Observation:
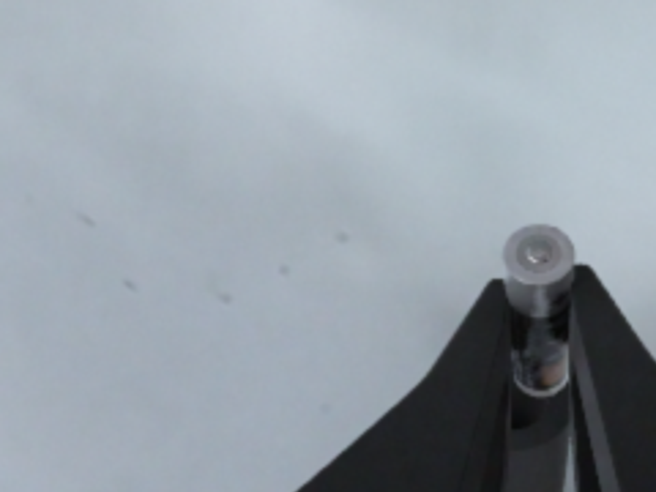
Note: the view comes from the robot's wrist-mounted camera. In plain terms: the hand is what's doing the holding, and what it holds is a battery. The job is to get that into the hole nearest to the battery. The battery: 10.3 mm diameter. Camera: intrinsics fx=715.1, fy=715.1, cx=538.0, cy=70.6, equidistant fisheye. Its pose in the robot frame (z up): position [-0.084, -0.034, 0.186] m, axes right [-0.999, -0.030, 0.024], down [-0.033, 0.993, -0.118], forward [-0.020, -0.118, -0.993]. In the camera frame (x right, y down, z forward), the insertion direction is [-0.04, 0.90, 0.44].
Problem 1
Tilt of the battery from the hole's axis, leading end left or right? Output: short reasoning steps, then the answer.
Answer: Leading end at (541, 373)
30 mm back along its center line: (539, 298)
If it were straight, that would be at (548, 256)
The difference has a component of 7.9 px left
At about 6.34 px/mm, that's 7.9 / 6.34 = 1.2 mm
Its rear end leans asin(1.2 / 30) = 2° that way, so its leading end points right
So: right
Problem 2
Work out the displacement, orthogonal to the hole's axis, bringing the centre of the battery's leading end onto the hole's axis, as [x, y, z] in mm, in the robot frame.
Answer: [5.8, 0.1, 0.2]
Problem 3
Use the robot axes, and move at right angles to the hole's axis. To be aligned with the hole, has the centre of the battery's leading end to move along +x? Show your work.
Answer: Move right ≈ -5.8 mm, along [-1.00, 0.01, 0.02]
Move to the far side ≈ -0.3 mm, along [-0.02, -0.54, -0.84]
x: -5.8 × -1.0 + -0.3 × -0.02 = 5.8 mm
So: yes
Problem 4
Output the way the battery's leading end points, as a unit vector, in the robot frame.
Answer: [-0.05, 0.65, -0.76]
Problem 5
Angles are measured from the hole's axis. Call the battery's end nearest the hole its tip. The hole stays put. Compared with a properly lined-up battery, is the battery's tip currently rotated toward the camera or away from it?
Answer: The tip is rotated 17° away from the camera.
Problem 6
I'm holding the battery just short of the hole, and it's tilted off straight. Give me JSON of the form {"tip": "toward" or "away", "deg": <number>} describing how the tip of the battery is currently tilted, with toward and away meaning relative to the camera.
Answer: {"tip": "away", "deg": 17}
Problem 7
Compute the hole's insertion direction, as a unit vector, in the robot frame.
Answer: [0.00, 0.84, -0.54]
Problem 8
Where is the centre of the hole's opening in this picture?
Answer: (509, 399)
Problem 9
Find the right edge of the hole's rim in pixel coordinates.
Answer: (548, 401)
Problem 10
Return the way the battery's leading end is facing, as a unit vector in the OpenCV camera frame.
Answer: [0.01, 0.73, 0.68]
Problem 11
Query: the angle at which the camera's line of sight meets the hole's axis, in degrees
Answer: 37
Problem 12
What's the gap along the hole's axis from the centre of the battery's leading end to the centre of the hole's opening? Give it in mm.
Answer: 8.3 mm
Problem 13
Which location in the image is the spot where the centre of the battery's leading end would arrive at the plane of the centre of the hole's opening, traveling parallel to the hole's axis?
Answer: (539, 399)
